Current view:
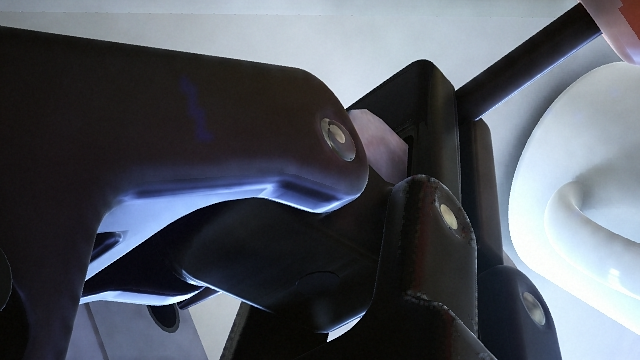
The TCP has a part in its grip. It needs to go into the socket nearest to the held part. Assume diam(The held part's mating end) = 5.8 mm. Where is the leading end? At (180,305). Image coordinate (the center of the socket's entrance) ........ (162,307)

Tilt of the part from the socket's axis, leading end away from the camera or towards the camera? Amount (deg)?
Away, 6°
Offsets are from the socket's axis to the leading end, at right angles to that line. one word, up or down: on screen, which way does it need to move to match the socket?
up
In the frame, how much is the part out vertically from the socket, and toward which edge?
1 mm, toward the bottom edge
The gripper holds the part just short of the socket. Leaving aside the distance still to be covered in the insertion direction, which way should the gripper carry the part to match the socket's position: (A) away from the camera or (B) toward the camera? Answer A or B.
B
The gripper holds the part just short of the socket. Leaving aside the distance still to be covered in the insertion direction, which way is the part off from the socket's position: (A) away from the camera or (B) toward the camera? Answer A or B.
A
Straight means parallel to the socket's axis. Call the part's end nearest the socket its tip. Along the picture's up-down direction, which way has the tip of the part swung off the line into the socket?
Downward
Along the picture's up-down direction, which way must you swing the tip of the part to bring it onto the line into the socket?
Upward
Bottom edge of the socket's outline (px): (172,327)
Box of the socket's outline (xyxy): [147, 287, 176, 328]
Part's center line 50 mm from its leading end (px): (390,158)
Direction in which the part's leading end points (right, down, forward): [-0.76, 0.55, 0.35]
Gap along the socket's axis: 2 mm
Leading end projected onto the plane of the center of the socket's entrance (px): (174,309)
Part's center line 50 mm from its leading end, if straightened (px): (413,183)
